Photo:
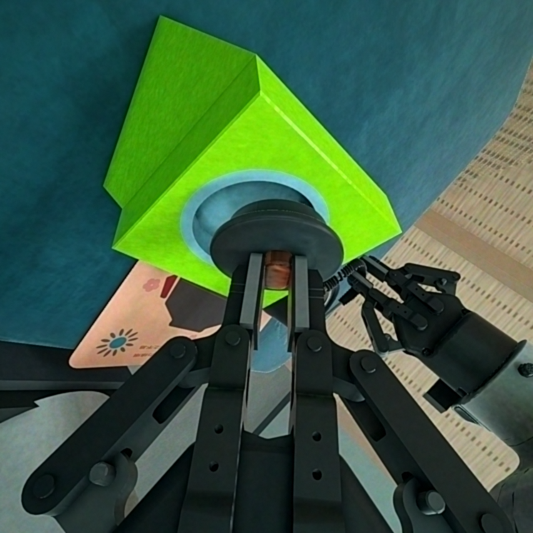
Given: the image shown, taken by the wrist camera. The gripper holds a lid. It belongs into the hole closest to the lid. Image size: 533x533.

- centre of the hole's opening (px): x=255, y=230
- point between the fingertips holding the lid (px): x=277, y=279
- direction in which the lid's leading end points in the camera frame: [0.06, -0.85, 0.53]
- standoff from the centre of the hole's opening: 0.50 cm
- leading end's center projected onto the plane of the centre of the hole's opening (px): x=276, y=225
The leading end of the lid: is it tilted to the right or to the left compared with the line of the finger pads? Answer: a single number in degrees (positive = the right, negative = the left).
-1
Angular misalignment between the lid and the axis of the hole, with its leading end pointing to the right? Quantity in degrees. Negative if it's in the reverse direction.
8
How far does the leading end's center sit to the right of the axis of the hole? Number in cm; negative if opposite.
1.07
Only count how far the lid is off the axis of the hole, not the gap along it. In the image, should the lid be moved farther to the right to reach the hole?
No
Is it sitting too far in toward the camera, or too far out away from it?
Too far in toward the camera
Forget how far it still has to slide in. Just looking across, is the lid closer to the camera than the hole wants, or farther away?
closer
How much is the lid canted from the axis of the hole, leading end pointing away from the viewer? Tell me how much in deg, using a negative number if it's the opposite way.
-4
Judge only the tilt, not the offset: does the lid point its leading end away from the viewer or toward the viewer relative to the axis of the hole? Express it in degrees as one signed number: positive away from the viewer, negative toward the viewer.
-4
